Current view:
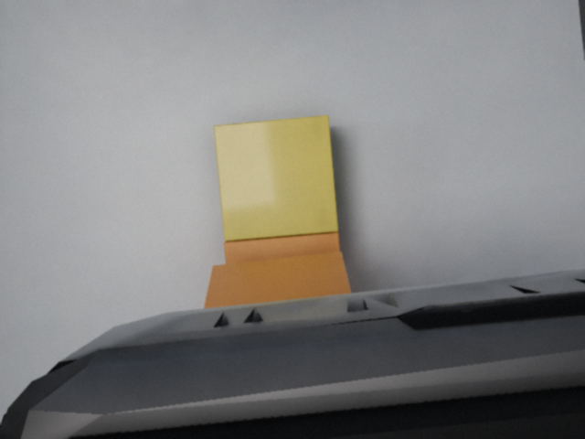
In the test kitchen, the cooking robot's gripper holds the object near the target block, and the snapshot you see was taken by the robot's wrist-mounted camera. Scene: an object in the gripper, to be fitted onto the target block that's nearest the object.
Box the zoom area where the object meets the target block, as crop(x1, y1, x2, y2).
crop(210, 169, 480, 439)
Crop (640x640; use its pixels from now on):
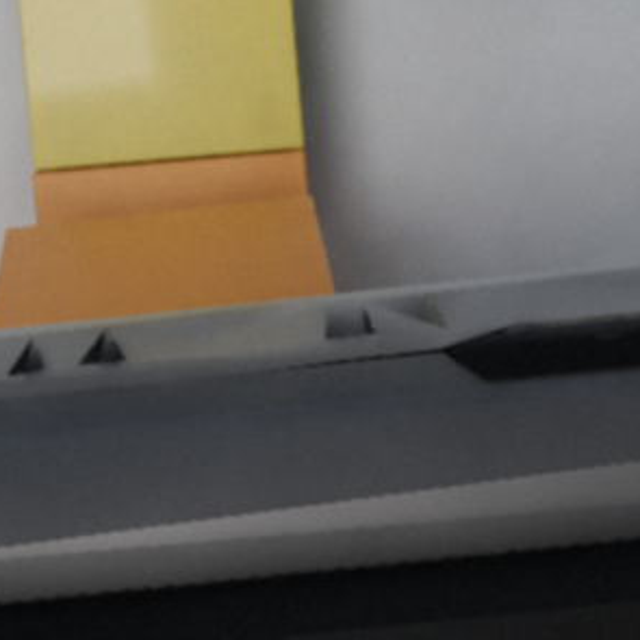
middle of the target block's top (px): (179, 297)
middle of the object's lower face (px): (175, 348)
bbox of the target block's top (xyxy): [30, 148, 329, 445]
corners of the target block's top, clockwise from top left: (30, 172), (305, 148), (329, 423), (56, 445)
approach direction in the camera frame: [0.04, -0.06, 1.00]
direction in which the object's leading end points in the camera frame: [-0.02, -0.33, 0.94]
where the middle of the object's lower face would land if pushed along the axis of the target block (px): (182, 319)
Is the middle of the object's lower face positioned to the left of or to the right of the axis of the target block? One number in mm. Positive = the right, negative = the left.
0
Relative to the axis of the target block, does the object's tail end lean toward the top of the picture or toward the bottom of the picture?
down
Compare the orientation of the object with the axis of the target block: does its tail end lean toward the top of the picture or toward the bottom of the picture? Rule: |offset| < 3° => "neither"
down
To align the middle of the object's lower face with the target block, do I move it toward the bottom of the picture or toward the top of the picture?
up
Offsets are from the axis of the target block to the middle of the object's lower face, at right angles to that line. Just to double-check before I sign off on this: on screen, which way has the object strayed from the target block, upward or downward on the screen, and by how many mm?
Downward, 3 mm
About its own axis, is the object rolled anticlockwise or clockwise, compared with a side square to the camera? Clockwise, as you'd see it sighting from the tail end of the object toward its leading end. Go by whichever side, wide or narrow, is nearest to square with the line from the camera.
anticlockwise
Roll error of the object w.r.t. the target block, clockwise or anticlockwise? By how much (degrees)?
anticlockwise, 1.1°
